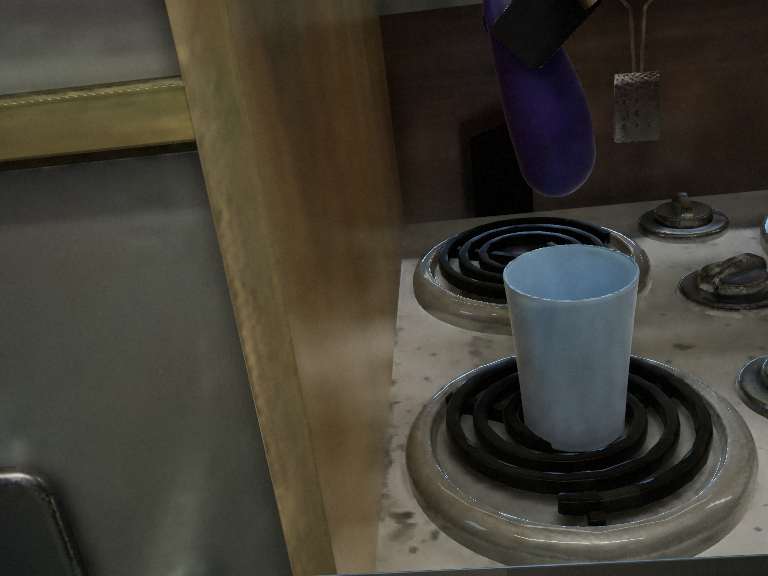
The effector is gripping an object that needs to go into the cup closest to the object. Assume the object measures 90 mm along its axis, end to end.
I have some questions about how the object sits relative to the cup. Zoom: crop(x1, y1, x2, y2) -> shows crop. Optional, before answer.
crop(280, 20, 750, 490)
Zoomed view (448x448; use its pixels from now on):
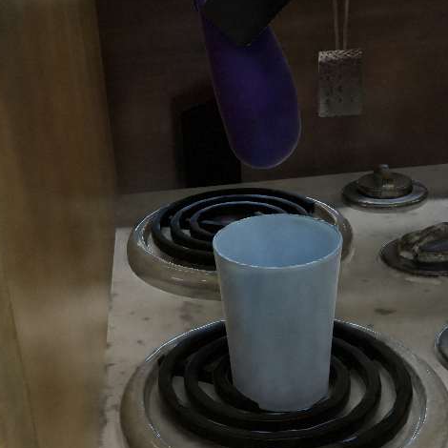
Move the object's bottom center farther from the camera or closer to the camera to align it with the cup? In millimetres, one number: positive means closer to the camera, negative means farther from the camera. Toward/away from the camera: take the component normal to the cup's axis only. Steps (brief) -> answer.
Bottom at (272, 164), cup at (276, 239)
Gap along the axis ≈ 19.0 mm
Pushed straight in, it lands at (273, 207)
Its miss has a component of 31.5 px farther from the camera
Scale that way ≈ 1.02 px/mm
Offset = 31.5 / 1.02 = 30.9 mm
Answer: +30.9
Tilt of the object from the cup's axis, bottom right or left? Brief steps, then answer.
Bottom at (272, 164)
30 mm back along its center line: (251, 95)
If it were straight, that would be at (269, 91)
The difference has a component of 18.3 px left
At about 2.64 px/mm, that's 18.3 / 2.64 = 6.9 mm
Its top leans asin(6.9 / 30) = 13° that way, so its bottom points right
Answer: right
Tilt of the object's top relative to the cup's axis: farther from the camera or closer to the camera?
closer
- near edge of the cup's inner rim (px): (277, 267)
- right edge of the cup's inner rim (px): (340, 237)
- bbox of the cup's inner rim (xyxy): [215, 215, 339, 267]
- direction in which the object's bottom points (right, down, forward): [0.35, 0.84, 0.41]
